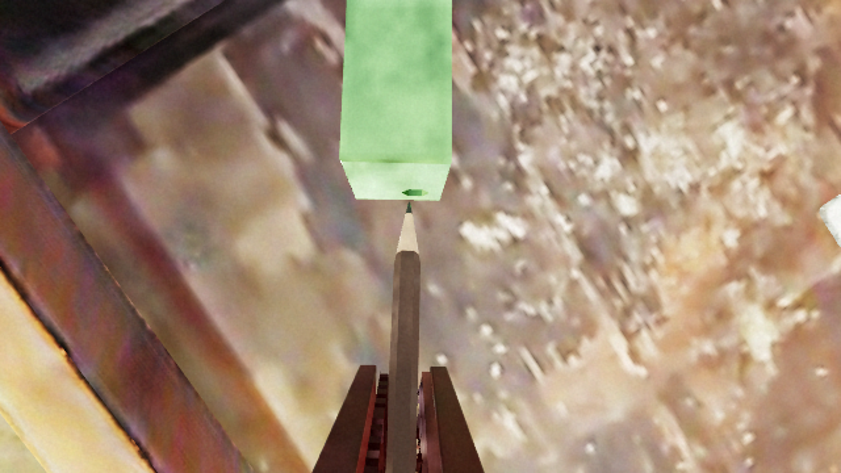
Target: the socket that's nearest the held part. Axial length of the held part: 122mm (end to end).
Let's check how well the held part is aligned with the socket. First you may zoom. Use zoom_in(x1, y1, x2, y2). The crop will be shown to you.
zoom_in(330, 160, 470, 300)
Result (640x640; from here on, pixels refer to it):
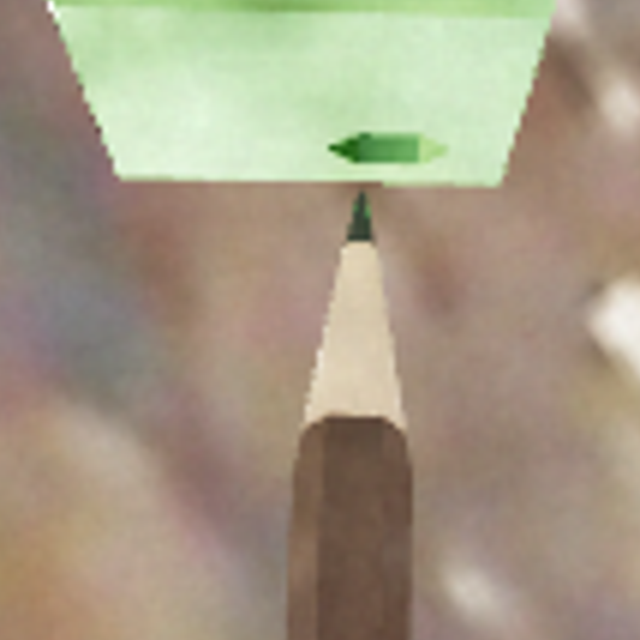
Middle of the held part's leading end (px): (361, 192)
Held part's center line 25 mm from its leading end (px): (349, 575)
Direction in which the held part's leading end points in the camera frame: [0.02, -0.92, 0.40]
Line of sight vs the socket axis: 74°
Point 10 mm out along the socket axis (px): (387, 303)
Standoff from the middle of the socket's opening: 3.3 mm
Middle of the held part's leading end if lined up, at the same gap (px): (388, 200)
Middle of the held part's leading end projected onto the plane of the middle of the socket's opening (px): (362, 141)
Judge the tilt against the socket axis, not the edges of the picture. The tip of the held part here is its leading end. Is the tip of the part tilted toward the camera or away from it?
away
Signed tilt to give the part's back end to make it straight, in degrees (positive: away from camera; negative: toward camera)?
+13°
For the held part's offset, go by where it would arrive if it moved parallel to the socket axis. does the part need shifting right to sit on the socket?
yes
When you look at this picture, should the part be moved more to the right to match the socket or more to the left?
right
